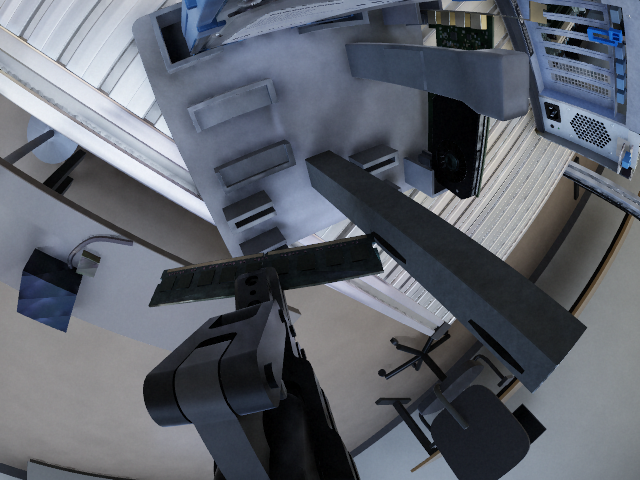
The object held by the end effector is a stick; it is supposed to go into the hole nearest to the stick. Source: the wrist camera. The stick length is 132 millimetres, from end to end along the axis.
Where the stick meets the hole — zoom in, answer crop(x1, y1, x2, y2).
crop(190, 150, 520, 480)
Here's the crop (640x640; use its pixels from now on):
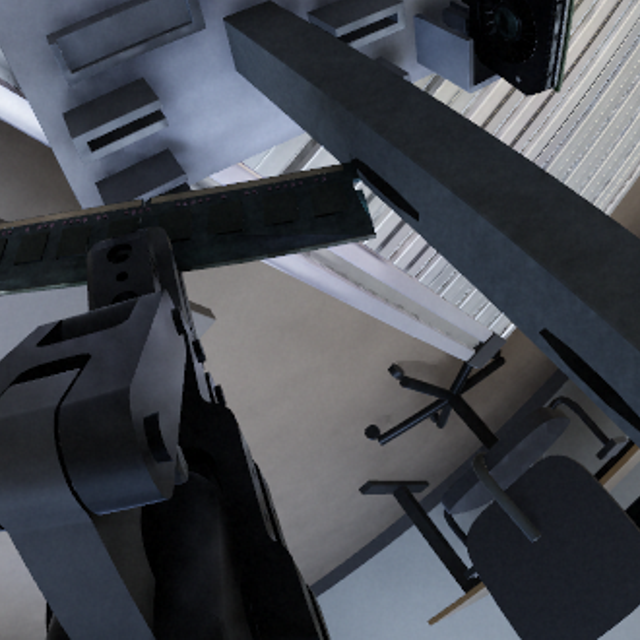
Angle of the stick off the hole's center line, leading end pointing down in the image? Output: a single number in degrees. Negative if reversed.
+17
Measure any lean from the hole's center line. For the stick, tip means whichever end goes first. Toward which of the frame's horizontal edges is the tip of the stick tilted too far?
Toward the bottom edge
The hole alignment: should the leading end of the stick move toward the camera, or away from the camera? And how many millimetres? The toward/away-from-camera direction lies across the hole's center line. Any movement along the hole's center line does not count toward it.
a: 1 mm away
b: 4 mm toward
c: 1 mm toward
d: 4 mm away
d
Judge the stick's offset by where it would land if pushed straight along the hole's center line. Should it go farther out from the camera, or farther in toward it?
Farther out from the camera, 4 mm.
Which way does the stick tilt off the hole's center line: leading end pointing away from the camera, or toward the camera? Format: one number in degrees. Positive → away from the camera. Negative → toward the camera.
-16
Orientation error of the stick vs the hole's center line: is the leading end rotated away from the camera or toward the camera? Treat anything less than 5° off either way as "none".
toward
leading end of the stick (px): [364, 196]
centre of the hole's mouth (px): [382, 185]
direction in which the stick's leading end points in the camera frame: [0.98, -0.18, -0.08]
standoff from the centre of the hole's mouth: 8 mm
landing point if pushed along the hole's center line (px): [388, 184]
